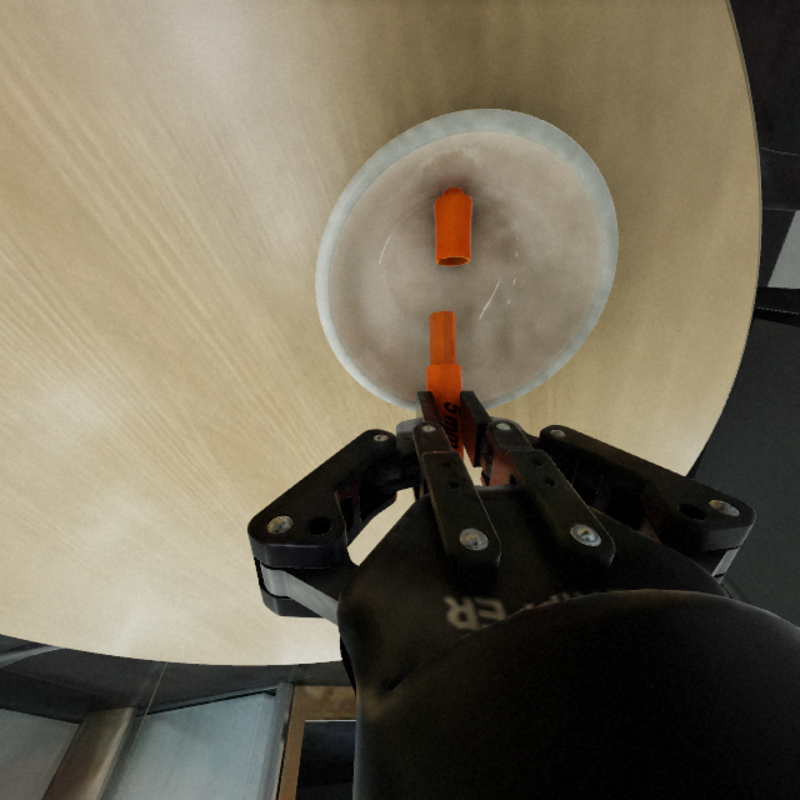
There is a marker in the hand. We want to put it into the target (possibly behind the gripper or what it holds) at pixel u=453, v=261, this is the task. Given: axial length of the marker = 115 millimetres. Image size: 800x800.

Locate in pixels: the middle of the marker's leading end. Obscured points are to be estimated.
[442, 315]
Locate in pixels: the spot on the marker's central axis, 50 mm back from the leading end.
[444, 411]
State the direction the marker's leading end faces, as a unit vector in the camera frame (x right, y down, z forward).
[-0.01, -1.00, 0.07]
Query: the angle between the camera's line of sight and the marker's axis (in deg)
72°
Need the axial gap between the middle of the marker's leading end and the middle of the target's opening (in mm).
26 mm
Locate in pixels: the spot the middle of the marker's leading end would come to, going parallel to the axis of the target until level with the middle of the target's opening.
[442, 263]
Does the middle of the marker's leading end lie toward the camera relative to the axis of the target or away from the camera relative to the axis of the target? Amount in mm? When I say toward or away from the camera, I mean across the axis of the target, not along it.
Can't tell exactly from this view: somewhere between 3 mm toward and 6 mm away. A closer look or another angle would help.
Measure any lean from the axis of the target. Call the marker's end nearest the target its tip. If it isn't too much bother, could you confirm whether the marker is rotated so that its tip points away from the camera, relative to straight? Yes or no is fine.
Yes
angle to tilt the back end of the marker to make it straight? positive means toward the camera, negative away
-11°
